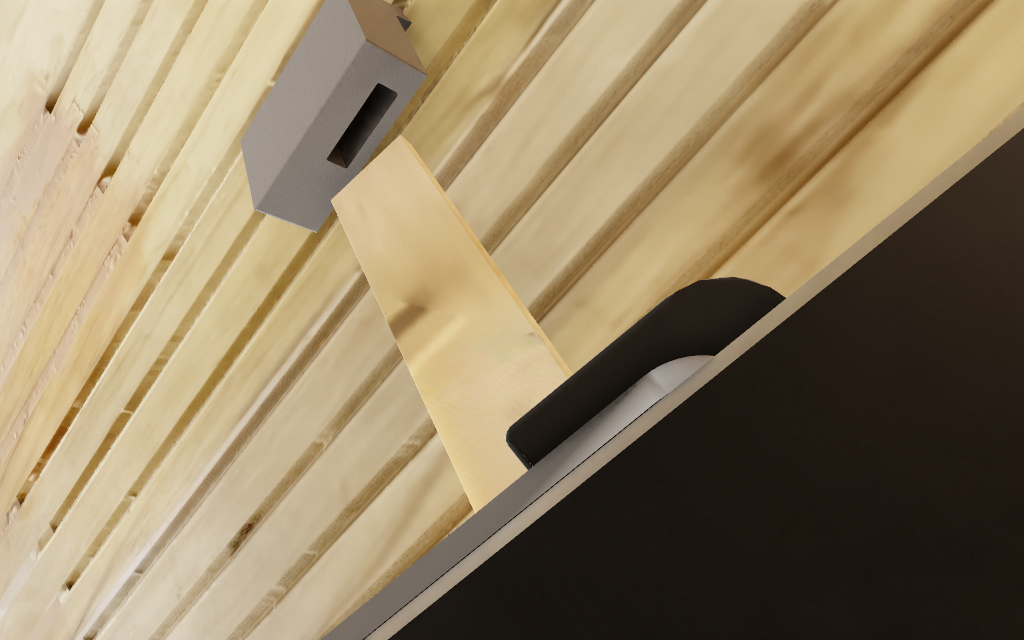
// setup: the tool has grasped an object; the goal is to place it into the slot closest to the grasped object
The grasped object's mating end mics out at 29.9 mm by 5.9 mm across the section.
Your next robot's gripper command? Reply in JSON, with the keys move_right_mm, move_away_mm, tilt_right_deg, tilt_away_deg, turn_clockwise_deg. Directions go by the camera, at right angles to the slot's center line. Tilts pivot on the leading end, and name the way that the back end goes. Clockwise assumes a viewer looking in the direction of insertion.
{"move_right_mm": 2.5, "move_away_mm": -0.5, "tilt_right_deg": -5, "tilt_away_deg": 7, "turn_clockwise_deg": -15}
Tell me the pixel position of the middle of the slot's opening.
[361, 127]
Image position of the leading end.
[371, 172]
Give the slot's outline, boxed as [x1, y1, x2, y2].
[325, 82, 398, 169]
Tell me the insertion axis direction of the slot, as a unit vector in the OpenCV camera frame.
[-0.33, -0.69, 0.64]
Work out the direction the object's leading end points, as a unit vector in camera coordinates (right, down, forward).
[-0.38, -0.58, 0.72]
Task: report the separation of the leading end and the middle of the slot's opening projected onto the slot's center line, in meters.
0.024 m
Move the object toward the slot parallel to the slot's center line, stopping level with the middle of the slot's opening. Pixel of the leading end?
[355, 131]
